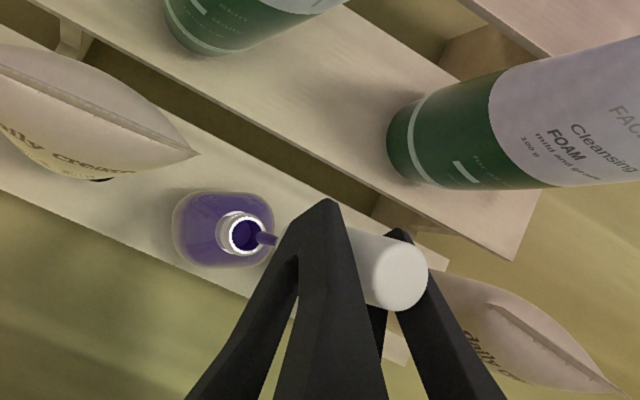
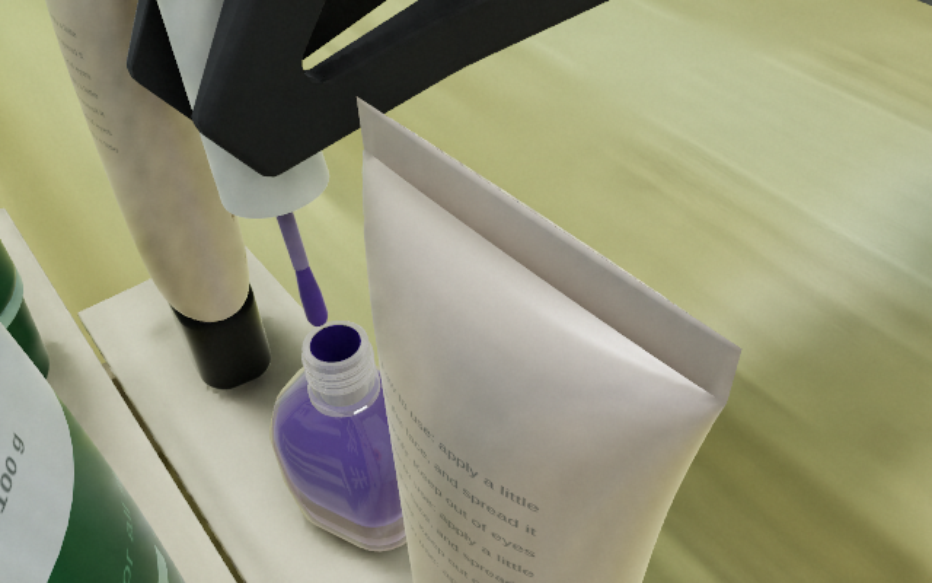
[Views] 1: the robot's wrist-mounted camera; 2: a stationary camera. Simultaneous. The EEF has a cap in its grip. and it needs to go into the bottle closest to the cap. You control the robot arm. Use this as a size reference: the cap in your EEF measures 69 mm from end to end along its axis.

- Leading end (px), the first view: (260, 237)
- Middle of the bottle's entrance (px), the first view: (247, 235)
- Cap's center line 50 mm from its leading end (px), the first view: (352, 263)
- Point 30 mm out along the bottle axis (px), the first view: (278, 243)
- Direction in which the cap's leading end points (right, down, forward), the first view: [-0.50, -0.07, 0.87]
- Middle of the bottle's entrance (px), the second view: (335, 342)
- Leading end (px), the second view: (319, 321)
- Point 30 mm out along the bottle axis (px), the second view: (308, 213)
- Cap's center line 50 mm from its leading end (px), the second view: (233, 55)
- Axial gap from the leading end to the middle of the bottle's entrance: 4 mm
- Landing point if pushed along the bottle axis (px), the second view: (322, 337)
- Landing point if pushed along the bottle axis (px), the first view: (256, 236)
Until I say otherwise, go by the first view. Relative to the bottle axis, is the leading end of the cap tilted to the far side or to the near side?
Near side
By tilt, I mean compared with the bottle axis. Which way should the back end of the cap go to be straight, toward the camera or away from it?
Toward the camera, by 9°.
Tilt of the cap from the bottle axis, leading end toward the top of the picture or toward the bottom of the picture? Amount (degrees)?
0°
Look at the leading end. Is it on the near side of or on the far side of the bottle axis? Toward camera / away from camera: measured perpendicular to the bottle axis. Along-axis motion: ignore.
Far side
